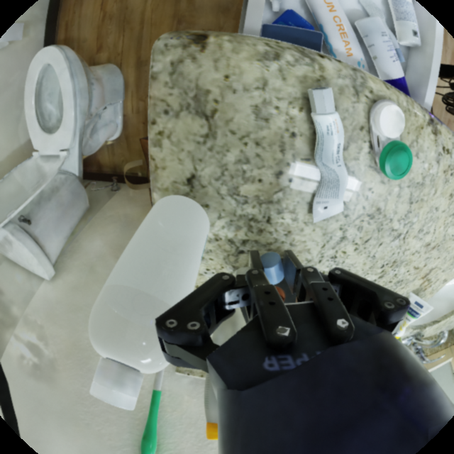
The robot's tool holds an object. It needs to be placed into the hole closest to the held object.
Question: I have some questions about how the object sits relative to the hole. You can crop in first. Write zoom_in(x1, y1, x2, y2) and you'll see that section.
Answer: zoom_in(200, 240, 300, 340)
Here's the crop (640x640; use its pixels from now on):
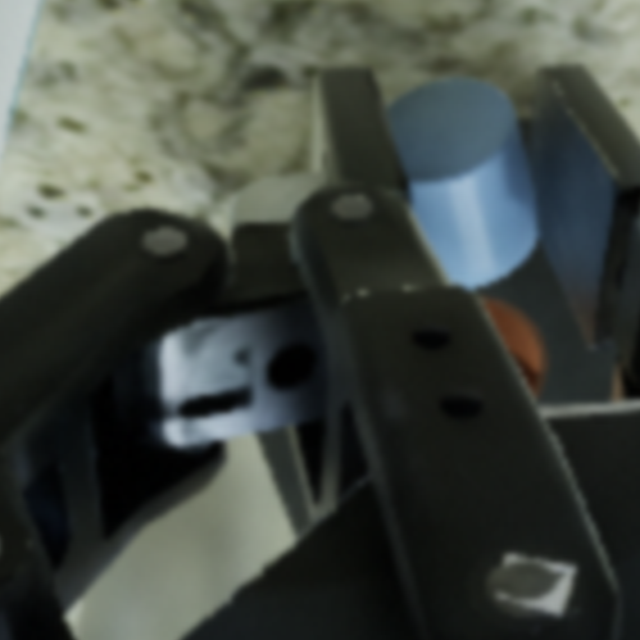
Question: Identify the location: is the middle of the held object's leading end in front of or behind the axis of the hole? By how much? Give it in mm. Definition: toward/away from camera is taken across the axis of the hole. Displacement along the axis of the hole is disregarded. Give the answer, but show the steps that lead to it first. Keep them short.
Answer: Leading end at [466, 233], hole at [462, 367]
Gap along the axis ≈ 17.1 mm
Pushed straight in, it lands at [480, 303]
Its miss has a component of 58.8 px away from the viewer
Scale that way ≈ 5.68 px/mm
Offset = 58.8 / 5.68 = 10.4 mm
Answer: 10.4 mm behind
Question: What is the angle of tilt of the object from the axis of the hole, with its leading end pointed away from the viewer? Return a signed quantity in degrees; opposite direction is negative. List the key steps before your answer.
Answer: If it were straight, the object would be seen about 38° from end-on
It's seen about 45° from end-on
Its rear end leans 45 - 38 = 7° away from the viewer, so its leading end points toward the viewer
Answer: -7
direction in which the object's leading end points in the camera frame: [0.32, 0.83, 0.46]
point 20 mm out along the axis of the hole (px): [444, 288]
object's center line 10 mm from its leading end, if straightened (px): [456, 187]
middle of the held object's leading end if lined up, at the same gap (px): [447, 300]
